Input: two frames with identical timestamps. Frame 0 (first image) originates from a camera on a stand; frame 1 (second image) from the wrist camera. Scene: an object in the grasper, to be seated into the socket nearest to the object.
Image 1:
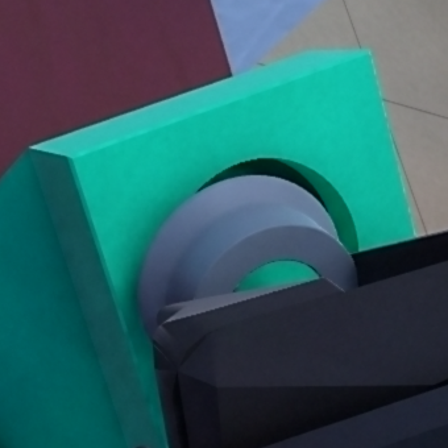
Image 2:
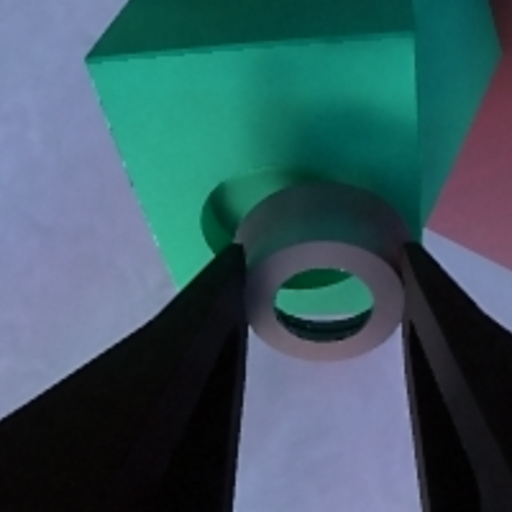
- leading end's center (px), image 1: x=241, y=279
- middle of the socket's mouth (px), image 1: x=266, y=265
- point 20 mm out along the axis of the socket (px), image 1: x=318, y=282
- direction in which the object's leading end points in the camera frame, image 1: [-0.40, -0.36, 0.84]
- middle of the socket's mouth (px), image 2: x=288, y=234
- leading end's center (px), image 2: x=323, y=259
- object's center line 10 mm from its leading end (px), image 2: x=323, y=289
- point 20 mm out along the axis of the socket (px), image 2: x=278, y=308
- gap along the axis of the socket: 6.3 mm
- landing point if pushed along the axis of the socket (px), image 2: x=325, y=237
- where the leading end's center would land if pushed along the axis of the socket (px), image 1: x=226, y=273

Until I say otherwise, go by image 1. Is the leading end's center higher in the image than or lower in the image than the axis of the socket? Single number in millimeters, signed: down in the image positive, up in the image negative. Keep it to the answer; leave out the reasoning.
3.8

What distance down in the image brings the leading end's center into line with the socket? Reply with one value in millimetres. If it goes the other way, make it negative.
-3.8

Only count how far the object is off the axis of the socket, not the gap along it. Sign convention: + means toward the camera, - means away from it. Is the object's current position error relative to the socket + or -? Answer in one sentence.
The error is +.

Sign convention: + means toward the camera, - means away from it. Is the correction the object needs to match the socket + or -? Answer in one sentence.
The correction is -.

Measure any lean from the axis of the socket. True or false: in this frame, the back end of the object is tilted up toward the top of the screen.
False

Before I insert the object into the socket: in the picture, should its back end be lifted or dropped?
Lifted

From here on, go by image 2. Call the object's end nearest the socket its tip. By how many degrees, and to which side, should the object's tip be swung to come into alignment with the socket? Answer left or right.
2 degrees, right

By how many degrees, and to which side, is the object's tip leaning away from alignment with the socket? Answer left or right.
2 degrees, left
